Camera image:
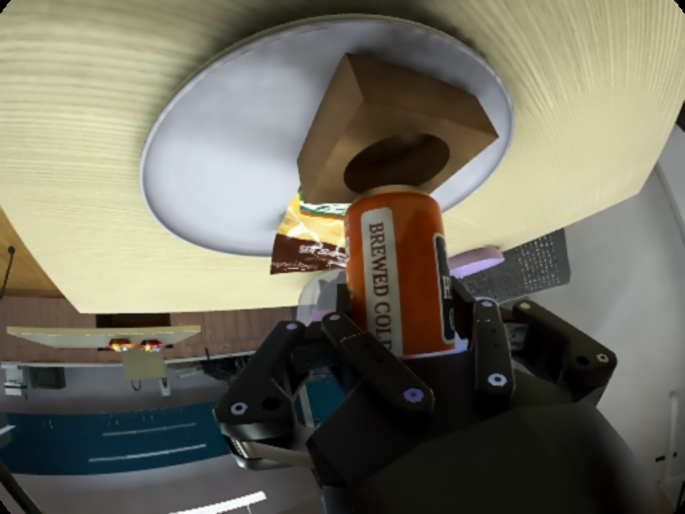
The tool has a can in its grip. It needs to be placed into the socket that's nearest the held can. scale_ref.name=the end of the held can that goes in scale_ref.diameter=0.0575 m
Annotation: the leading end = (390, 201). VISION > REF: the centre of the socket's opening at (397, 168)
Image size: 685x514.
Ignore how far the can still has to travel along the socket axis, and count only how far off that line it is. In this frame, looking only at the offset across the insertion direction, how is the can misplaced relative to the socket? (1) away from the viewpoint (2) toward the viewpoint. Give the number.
1
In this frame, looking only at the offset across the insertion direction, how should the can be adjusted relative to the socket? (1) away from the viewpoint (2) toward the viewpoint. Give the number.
2
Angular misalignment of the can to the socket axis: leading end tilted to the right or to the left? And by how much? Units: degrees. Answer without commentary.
right, 9°
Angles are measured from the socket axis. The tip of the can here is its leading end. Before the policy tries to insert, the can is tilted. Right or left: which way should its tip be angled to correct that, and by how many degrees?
Left, 9 degrees
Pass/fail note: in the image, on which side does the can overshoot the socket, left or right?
Left
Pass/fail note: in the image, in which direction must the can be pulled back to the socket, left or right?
Right
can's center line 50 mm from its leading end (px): (398, 285)
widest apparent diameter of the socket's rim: 110 px
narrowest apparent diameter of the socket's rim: 56 px
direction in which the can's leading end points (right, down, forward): [-0.05, -0.97, 0.23]
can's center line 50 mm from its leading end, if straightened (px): (413, 282)
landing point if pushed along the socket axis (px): (388, 193)
